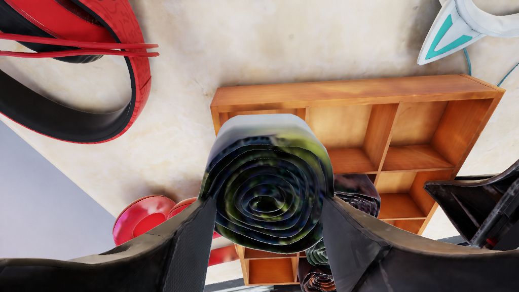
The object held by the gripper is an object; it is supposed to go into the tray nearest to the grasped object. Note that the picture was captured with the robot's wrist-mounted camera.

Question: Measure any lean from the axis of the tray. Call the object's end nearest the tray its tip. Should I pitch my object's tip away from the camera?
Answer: No.
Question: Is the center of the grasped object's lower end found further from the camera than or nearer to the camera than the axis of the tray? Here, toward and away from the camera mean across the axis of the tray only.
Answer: Nearer
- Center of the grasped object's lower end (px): (264, 158)
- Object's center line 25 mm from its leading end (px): (265, 173)
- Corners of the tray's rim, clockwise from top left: (218, 112), (306, 107), (301, 174), (229, 178)
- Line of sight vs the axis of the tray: 35°
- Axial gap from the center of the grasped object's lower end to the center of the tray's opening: 37 mm
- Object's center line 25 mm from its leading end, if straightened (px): (265, 178)
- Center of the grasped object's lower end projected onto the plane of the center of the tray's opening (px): (264, 135)
